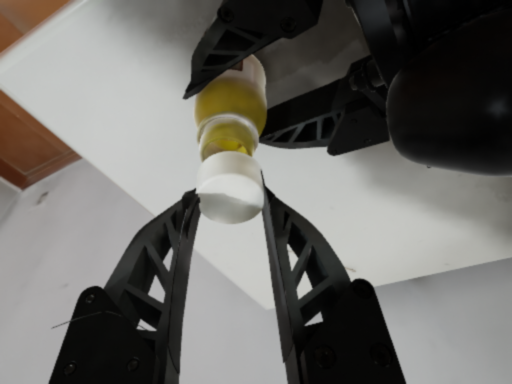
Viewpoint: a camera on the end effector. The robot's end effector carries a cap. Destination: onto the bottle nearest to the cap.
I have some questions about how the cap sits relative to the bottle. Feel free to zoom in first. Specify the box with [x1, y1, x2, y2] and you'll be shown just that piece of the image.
[160, 110, 280, 230]
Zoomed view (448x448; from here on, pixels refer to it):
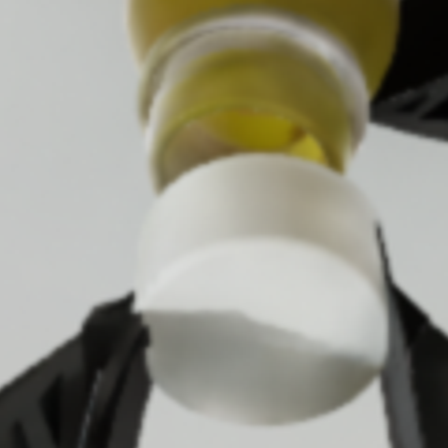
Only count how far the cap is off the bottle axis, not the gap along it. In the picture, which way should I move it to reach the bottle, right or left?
left
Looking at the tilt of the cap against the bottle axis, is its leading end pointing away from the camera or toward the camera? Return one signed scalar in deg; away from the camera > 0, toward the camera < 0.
5
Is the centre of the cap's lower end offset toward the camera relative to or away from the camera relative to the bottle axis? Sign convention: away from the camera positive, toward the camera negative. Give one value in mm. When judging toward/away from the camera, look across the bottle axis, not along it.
3
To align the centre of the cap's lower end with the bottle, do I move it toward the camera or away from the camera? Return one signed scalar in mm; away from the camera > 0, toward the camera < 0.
-3
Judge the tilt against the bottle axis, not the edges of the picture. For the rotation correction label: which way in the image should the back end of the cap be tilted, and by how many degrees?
Left, 3°
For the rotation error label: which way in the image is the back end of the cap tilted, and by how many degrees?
Right, 3°
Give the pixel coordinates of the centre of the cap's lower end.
[264, 252]
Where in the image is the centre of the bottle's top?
[251, 184]
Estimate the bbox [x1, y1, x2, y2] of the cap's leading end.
[140, 151, 386, 339]
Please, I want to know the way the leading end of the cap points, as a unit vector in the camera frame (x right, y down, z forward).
[-0.06, -0.68, 0.73]
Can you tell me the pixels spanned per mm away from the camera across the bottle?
5.7
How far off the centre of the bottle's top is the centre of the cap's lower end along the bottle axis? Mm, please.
10 mm
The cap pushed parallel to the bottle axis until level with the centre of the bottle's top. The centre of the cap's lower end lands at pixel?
[268, 201]
